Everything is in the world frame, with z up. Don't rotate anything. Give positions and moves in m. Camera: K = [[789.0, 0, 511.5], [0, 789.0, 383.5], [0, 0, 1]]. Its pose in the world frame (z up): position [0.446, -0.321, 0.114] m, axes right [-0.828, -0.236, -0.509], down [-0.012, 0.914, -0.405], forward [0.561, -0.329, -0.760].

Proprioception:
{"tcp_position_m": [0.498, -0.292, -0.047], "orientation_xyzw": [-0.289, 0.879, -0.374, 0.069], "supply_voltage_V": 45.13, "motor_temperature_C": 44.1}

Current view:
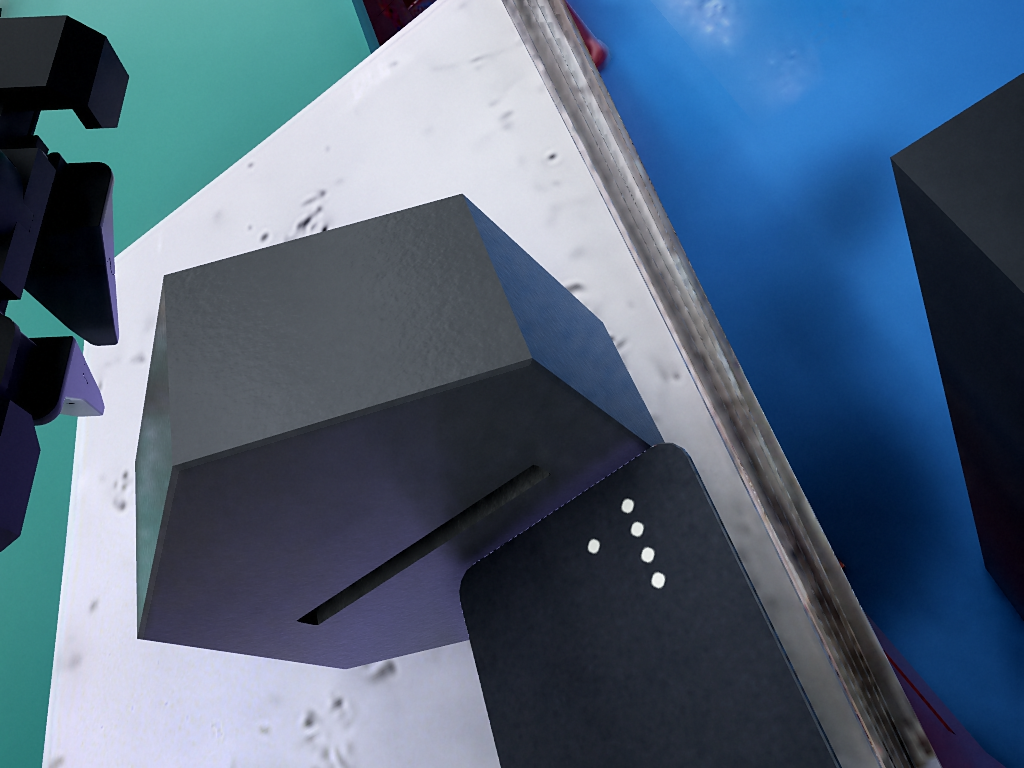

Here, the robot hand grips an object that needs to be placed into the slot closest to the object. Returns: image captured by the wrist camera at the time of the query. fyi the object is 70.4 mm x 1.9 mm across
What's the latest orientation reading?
[-0.289, 0.879, -0.374, 0.069]

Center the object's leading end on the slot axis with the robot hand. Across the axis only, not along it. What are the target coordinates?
[0.524, -0.273, -0.033]
